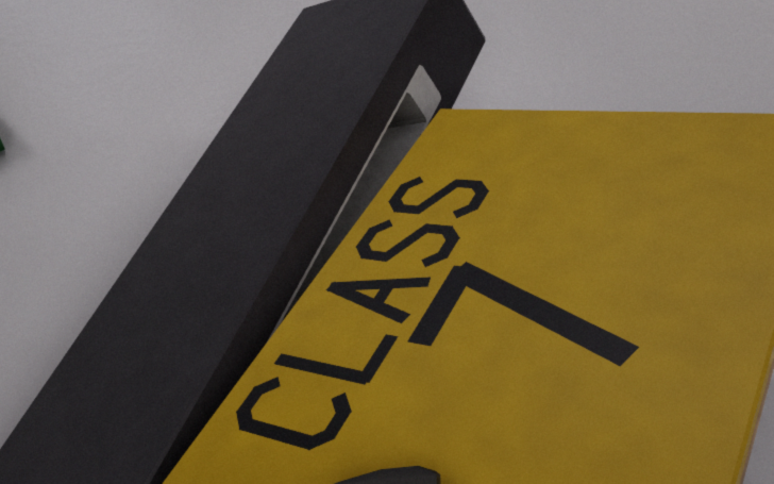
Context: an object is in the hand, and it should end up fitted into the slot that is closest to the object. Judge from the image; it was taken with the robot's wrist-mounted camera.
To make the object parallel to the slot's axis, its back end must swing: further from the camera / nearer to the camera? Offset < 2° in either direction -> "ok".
nearer
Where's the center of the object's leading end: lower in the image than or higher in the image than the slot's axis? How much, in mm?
2.5 mm higher
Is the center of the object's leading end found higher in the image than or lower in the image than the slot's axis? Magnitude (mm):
2.5 mm higher
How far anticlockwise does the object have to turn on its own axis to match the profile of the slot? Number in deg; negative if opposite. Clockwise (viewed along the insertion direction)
+8.5
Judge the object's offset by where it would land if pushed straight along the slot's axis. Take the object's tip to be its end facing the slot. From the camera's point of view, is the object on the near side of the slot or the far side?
The near side.
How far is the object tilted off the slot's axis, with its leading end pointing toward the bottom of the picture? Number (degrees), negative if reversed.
-7.7
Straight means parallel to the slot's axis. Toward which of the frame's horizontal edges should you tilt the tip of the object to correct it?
Toward the bottom edge
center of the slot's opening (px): [307, 312]
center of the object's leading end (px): [313, 292]
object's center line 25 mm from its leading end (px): [506, 323]
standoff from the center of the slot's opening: 4.3 mm
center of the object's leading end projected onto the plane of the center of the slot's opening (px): [287, 292]
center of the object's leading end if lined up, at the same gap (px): [333, 312]
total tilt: 10.3°
